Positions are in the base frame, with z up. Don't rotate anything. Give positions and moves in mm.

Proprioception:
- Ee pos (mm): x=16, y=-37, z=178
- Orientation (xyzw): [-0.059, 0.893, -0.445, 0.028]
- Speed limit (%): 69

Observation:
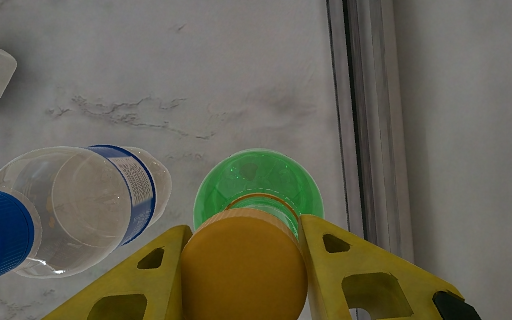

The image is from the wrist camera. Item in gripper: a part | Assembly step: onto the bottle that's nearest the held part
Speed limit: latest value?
69%
